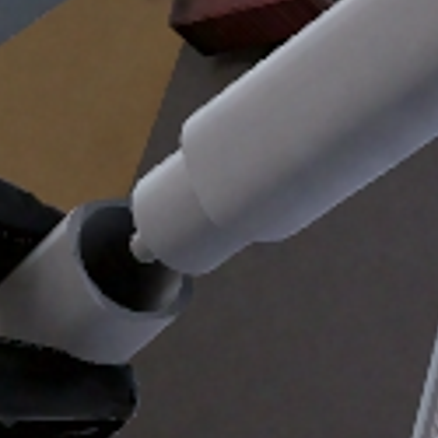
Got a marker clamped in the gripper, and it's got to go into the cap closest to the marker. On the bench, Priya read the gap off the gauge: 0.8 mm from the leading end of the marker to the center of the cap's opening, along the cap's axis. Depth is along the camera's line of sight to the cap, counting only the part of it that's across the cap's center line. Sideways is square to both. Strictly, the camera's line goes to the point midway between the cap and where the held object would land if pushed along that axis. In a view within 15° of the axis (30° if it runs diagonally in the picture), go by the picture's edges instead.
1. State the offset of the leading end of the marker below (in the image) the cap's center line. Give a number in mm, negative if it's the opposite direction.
0.0
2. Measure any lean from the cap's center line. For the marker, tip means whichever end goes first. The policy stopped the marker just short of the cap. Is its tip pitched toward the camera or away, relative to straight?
Its tip is pitched toward the camera.
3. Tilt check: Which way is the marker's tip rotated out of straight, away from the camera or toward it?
The tip is rotated 3.1° toward the camera.
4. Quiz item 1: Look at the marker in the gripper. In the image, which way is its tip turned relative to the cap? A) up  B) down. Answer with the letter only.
A
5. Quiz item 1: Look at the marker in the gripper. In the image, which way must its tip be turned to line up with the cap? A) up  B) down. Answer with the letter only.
B
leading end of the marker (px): (137, 252)
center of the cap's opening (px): (130, 259)
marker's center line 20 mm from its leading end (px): (273, 154)
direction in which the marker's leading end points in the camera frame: [-0.63, 0.32, 0.70]
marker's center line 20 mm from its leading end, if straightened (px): (253, 144)
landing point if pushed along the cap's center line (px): (132, 256)
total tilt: 5.9°
